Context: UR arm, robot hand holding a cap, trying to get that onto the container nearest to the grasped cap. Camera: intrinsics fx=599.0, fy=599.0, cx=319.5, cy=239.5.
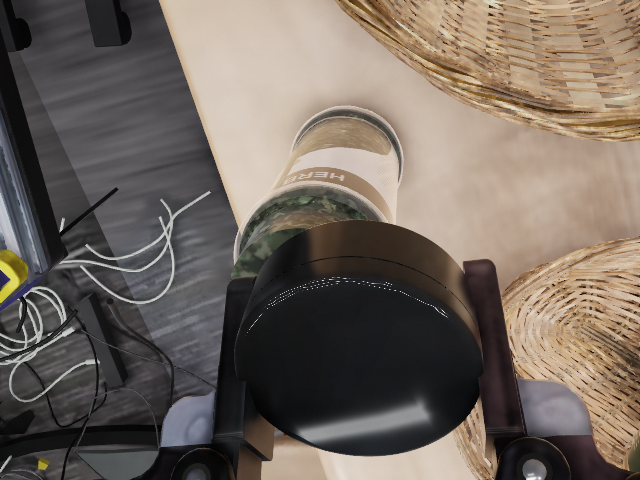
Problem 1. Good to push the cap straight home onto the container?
No. Swing the cap's back end 7° towards the camera, pivoting on its leading end. Move the cap 14 mm left and 12 mm away from the camera. Then slide it straight on.
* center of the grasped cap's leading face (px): [361, 314]
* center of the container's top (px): [305, 299]
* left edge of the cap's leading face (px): [253, 291]
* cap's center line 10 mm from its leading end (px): [358, 344]
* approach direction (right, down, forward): [0.13, -0.43, 0.89]
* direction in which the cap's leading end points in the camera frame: [0.12, -0.54, 0.83]
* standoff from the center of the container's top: 21 mm
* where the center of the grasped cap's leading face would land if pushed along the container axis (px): [367, 270]
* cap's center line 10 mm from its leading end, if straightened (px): [358, 339]
